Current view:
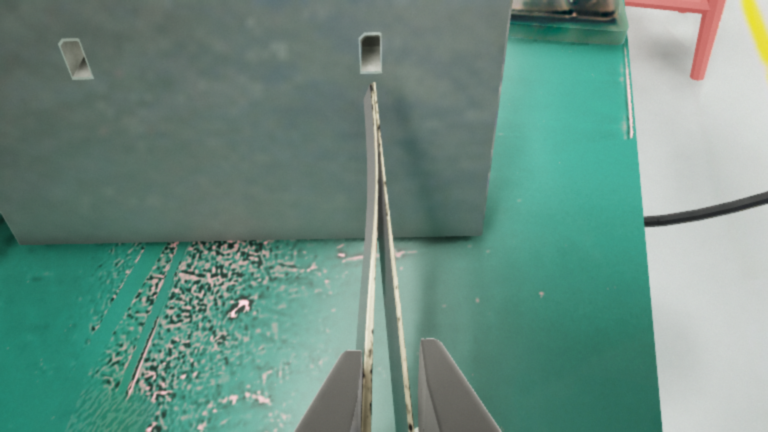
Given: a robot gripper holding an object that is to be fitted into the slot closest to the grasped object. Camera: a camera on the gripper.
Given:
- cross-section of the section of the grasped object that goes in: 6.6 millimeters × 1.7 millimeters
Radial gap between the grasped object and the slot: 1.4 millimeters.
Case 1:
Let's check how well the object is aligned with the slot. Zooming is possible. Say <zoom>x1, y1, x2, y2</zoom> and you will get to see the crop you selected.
<zoom>220, 0, 510, 290</zoom>
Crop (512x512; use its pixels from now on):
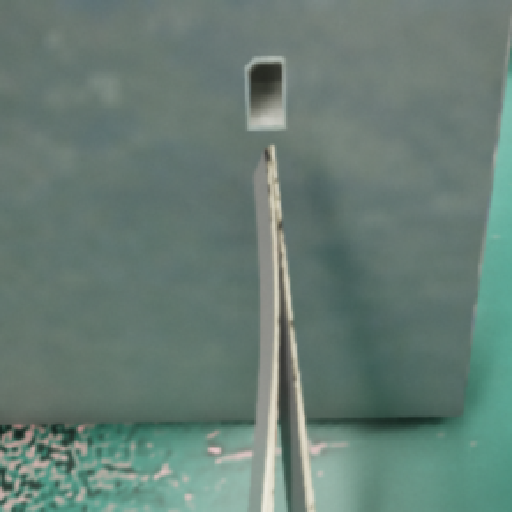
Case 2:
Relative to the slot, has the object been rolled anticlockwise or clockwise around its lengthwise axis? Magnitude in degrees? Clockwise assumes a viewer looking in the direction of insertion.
clockwise, 15°
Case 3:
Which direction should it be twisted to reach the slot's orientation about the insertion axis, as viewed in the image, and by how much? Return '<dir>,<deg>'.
counterclockwise,15
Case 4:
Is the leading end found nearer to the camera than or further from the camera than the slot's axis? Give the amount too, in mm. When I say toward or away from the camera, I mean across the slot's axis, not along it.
nearer, 1.6 mm
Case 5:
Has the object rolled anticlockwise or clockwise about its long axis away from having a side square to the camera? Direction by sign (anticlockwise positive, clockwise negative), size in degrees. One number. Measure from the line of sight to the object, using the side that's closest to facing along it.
-14
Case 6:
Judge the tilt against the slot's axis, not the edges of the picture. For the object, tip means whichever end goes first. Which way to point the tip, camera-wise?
Away from the camera.
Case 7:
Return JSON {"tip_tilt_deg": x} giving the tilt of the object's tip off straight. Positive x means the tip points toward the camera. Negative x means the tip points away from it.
{"tip_tilt_deg": 21}
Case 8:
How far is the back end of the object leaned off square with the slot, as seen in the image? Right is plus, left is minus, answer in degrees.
2°
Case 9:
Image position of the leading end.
(264, 158)
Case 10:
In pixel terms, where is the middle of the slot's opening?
(265, 94)
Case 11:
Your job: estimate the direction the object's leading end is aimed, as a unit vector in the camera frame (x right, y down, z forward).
[-0.04, -0.92, 0.40]
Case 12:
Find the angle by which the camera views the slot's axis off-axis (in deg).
32°
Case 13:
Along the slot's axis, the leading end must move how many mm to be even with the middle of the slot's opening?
16.6 mm
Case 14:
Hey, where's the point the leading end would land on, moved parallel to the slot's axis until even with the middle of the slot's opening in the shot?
(264, 83)
